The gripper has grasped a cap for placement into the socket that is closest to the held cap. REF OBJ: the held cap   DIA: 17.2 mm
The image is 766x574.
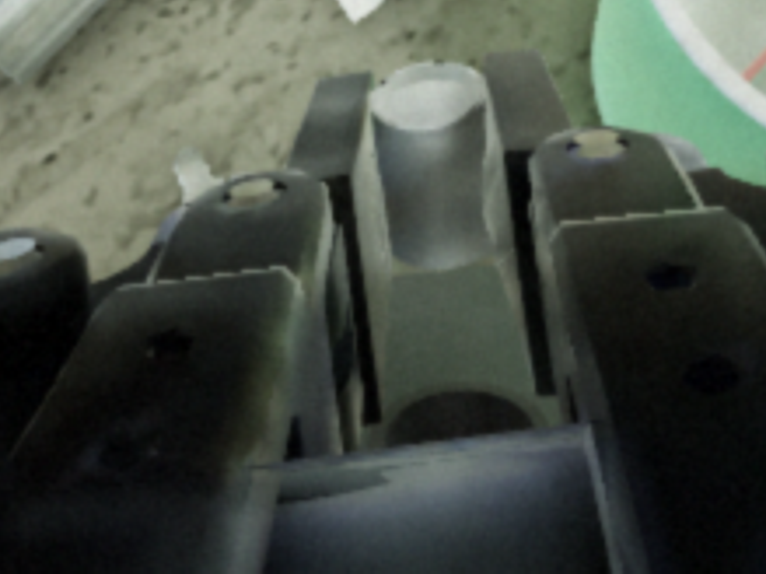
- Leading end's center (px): (448, 221)
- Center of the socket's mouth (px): (459, 435)
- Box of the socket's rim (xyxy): [383, 390, 535, 487]
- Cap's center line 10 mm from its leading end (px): (437, 149)
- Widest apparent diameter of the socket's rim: 152 px
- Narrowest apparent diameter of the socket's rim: 97 px
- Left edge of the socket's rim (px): (383, 440)
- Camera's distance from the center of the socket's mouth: 16.5 cm
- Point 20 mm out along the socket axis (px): (449, 281)
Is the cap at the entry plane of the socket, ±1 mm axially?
No
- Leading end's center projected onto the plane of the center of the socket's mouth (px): (466, 503)
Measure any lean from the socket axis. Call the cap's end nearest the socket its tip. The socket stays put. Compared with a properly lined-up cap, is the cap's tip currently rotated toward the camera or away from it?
The tip is rotated 15° away from the camera.
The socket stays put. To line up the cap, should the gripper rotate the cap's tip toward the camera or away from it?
Rotate the tip 15° toward the camera.
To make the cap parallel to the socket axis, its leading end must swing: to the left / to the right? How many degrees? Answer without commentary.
4° left
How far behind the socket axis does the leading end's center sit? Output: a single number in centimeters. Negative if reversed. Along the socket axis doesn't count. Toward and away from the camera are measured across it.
-1.3
